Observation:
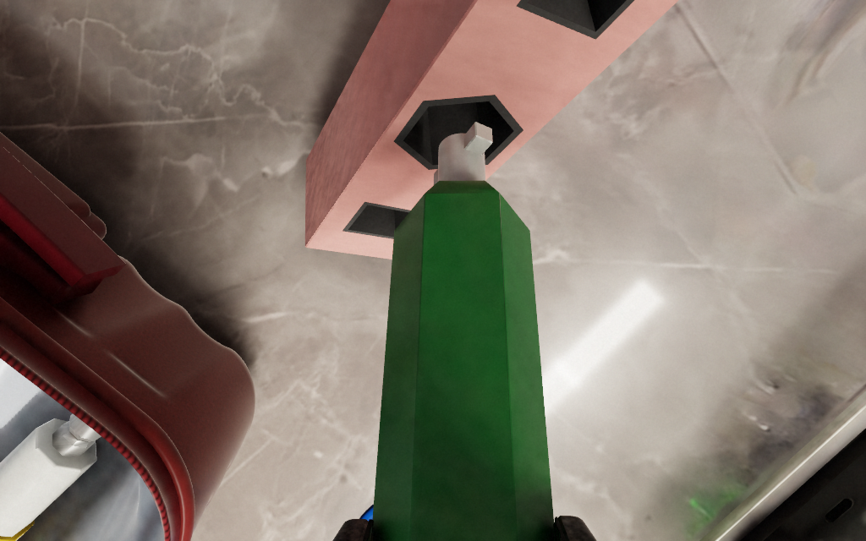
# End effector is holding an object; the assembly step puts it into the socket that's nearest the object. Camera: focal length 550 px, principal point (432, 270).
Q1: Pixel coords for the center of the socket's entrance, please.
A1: (458, 135)
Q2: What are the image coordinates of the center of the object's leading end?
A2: (461, 149)
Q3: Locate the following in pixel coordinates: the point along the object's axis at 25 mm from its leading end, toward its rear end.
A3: (461, 226)
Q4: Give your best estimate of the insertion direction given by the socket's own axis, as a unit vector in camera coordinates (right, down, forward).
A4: [-0.08, -0.92, 0.39]
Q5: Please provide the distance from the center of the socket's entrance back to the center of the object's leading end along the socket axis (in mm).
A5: 12.1
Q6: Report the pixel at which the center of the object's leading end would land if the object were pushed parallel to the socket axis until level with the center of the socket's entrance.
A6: (457, 112)
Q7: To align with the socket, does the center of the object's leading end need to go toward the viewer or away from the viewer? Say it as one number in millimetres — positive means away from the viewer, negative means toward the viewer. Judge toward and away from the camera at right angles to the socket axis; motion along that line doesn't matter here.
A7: 10.6
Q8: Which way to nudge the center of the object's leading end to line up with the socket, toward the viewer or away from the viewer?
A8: away
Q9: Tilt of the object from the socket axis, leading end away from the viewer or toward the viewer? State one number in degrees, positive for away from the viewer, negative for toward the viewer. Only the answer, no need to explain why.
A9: 9.3
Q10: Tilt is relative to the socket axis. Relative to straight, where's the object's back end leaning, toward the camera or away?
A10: It's leaning toward the camera.
